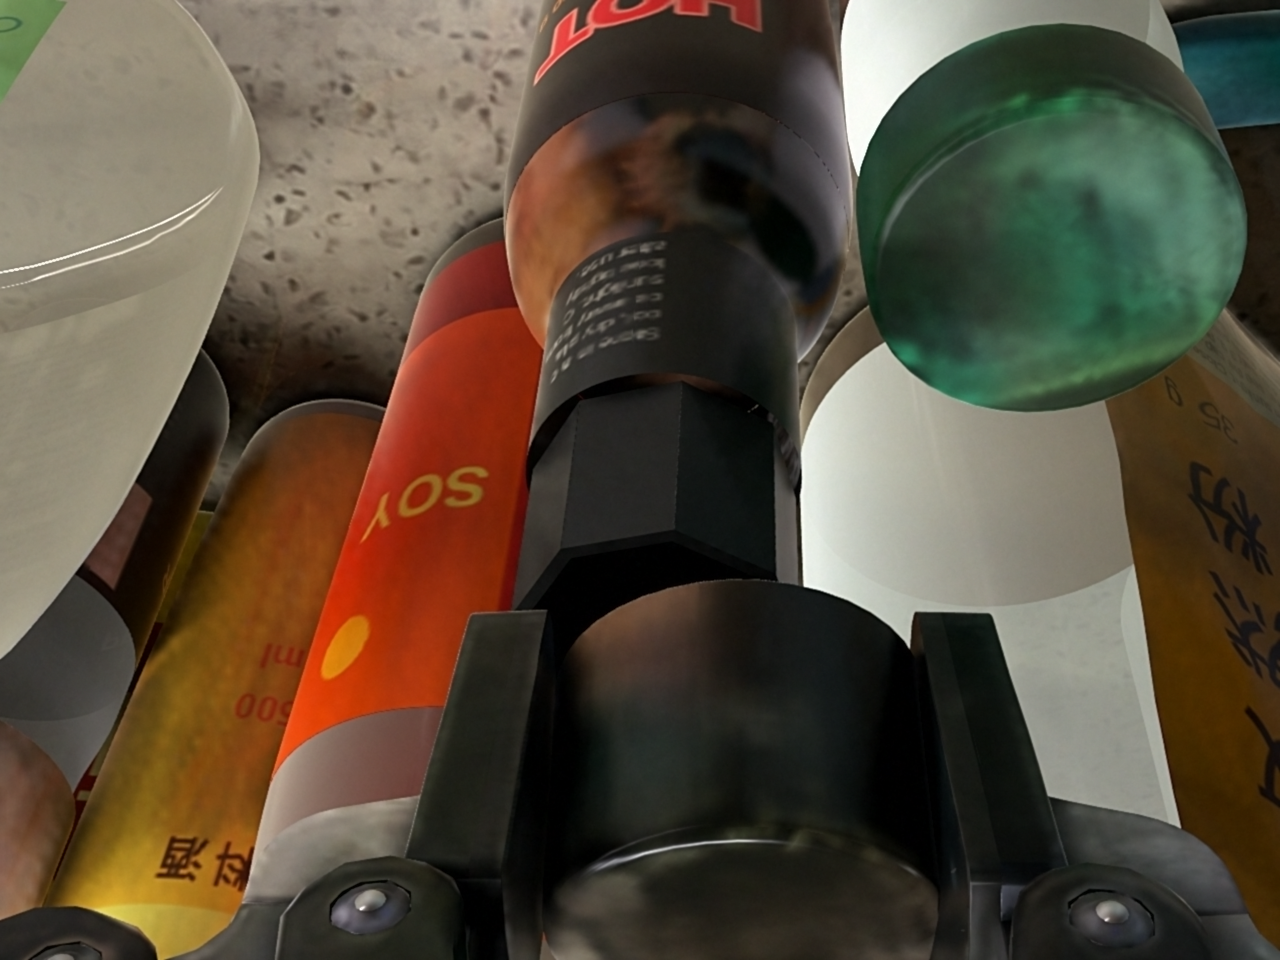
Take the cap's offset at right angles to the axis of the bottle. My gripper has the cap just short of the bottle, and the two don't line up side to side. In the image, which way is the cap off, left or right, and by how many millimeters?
Right, 8.0 mm

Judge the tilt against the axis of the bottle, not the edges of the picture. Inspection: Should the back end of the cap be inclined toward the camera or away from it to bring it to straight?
The back end should be inclined 4° toward the camera.

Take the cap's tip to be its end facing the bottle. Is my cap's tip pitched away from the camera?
No.

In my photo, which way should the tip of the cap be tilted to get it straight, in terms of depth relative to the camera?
Away from the camera

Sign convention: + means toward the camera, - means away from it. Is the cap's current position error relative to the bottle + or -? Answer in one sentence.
The error is +.
